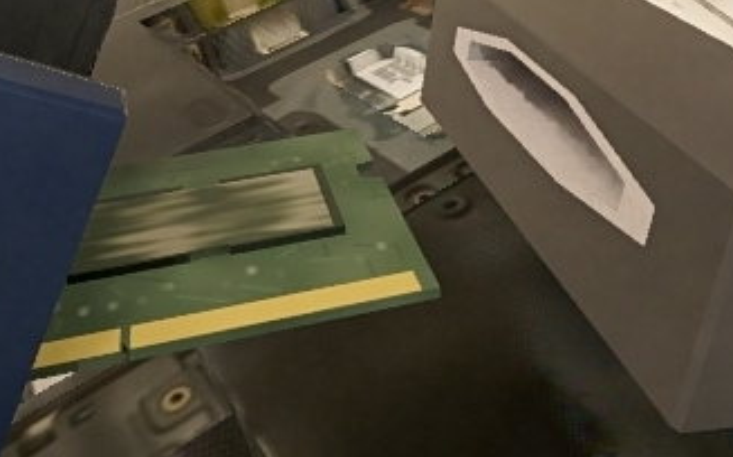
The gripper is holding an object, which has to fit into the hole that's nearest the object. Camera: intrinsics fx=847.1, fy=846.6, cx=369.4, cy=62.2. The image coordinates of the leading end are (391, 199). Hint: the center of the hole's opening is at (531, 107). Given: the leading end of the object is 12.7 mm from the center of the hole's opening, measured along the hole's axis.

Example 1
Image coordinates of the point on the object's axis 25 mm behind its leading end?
(119, 247)
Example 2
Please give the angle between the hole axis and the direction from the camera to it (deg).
63°
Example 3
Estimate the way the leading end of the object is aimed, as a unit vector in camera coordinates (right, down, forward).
[0.97, -0.14, 0.21]
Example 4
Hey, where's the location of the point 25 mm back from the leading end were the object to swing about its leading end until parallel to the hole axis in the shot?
(115, 205)
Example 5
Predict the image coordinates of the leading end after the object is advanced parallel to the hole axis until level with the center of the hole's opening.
(513, 196)
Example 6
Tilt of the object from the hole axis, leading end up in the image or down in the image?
up
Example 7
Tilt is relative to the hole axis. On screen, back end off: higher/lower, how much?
Lower, 9°
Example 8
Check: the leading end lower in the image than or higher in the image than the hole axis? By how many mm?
lower, 8.6 mm
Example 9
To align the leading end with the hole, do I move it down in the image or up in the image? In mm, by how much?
up, 8.6 mm
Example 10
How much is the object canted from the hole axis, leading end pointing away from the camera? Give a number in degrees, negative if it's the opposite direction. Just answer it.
-6
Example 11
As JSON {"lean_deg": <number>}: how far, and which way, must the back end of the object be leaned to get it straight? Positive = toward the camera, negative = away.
{"lean_deg": 6}
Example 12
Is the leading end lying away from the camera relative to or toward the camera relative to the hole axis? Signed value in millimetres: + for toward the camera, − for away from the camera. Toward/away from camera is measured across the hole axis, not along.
-4.3
